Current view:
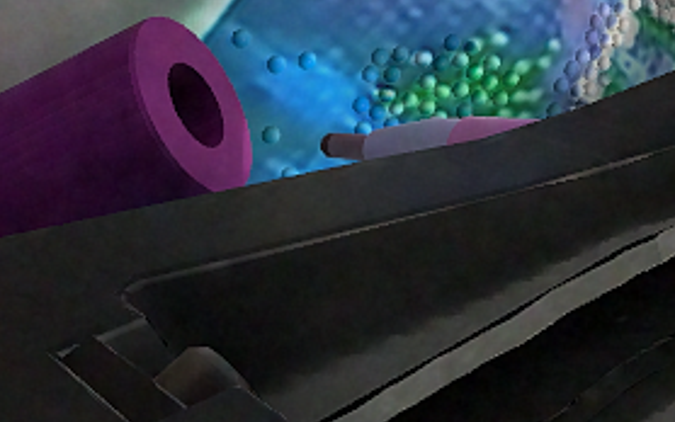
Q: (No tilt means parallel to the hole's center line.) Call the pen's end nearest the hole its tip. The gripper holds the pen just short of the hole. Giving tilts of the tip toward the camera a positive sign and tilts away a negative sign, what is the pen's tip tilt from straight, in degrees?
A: -22.3°
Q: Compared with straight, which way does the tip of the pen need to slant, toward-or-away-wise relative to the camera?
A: Toward the camera
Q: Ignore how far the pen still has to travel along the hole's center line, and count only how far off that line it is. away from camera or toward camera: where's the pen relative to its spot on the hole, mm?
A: toward camera, 3.1 mm
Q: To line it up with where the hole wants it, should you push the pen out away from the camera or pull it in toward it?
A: Push out
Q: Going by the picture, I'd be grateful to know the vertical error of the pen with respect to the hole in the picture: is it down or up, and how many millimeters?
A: Down, 9.1 mm
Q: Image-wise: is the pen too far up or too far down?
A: Too far down
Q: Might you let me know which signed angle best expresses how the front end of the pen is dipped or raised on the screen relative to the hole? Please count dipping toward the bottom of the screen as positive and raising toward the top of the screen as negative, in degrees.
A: -20.2°
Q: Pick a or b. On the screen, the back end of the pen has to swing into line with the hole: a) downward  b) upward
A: b
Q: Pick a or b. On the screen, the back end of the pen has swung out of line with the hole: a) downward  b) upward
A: a
